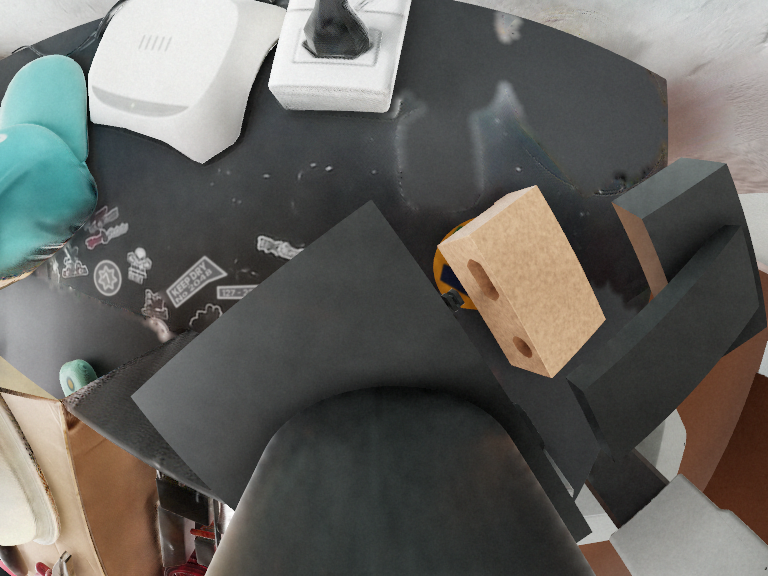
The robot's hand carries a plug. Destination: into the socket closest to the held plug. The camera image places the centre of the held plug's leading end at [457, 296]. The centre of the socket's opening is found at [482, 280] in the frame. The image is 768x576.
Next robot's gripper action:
Shift the plug 2 mm toward the bottom of the picture and 2 mm nearer to the camera. Then slide it straight in.
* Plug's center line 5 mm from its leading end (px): [449, 302]
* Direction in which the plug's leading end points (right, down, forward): [0.79, -0.58, 0.20]
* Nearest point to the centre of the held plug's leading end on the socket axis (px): [460, 298]
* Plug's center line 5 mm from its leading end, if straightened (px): [449, 302]
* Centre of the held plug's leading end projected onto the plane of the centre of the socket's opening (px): [479, 278]
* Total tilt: 1 deg
